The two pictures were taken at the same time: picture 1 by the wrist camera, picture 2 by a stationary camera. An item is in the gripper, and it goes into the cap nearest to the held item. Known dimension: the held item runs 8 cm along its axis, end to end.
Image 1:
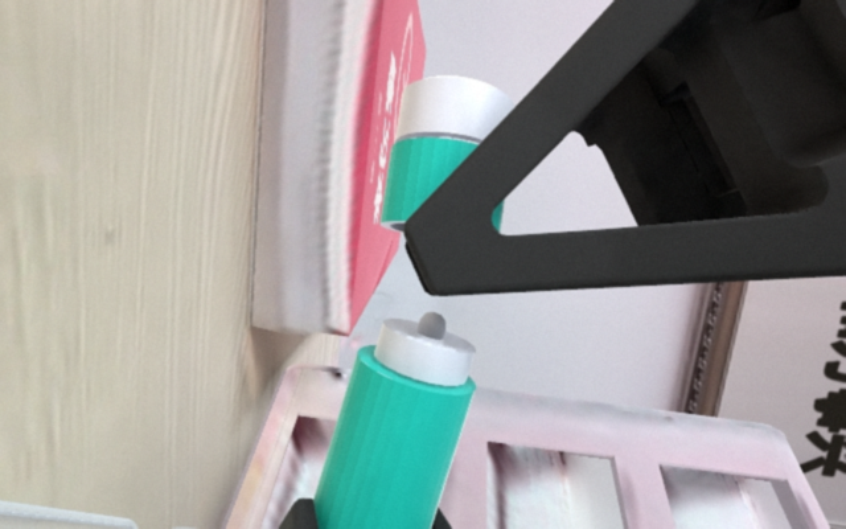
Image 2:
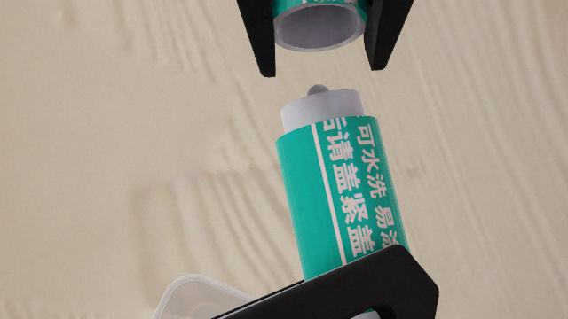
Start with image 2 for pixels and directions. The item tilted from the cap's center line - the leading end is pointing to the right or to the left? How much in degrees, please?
6.4° left
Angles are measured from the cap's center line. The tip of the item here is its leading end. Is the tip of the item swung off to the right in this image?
No.
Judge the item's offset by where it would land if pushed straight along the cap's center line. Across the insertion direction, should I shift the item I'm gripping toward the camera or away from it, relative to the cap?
I should shift it away from the camera.
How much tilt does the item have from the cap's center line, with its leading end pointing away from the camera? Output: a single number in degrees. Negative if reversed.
-9.5
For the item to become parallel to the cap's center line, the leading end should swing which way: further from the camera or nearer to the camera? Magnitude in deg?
9.5° further
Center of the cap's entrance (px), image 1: [439, 232]
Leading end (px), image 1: [436, 312]
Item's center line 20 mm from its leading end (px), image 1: [407, 404]
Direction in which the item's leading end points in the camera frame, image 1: [0.29, -0.95, -0.07]
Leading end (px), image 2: [316, 84]
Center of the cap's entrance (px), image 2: [318, 27]
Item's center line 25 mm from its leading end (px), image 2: [339, 184]
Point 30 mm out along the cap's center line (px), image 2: [330, 137]
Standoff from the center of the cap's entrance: 17 mm
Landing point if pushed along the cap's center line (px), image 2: [309, 25]
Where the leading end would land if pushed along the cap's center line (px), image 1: [447, 232]
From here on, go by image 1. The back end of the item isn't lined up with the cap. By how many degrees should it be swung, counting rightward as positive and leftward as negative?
+9.1°
